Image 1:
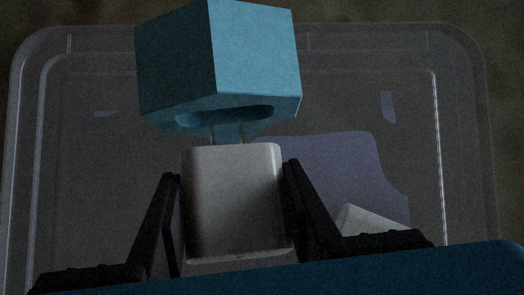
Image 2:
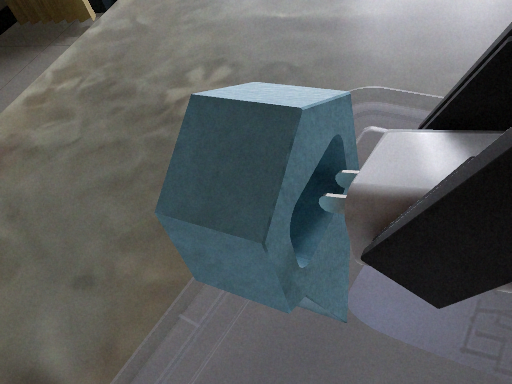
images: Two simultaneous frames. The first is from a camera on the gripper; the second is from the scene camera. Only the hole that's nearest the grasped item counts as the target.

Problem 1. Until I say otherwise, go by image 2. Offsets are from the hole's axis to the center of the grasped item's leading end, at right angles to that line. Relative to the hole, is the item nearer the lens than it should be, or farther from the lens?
Nearer
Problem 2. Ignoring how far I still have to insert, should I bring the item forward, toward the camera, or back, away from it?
I should bring it back.
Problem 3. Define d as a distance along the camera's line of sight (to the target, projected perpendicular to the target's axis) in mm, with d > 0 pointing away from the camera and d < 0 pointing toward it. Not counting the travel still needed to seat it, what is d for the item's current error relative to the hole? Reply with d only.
-4
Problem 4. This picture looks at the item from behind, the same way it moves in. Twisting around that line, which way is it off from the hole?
Clockwise.
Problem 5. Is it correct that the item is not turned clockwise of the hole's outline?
No
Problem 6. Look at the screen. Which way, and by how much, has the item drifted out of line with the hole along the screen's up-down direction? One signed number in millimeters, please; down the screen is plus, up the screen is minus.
-4 mm
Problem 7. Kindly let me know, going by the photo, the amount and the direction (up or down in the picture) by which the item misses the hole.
Up, 4 mm
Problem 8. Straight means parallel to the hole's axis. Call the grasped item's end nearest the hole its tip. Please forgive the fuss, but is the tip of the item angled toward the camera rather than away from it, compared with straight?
No
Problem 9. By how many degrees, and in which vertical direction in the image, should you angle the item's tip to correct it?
6° up
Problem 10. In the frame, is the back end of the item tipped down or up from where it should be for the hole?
up
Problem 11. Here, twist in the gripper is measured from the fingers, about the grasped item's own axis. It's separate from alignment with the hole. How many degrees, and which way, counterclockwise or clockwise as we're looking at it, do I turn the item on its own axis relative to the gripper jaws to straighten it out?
8 degrees counterclockwise
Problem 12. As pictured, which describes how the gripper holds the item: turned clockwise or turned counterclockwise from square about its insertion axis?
It's held turned clockwise from square.
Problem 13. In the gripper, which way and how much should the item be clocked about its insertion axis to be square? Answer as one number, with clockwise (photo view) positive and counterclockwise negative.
-8°
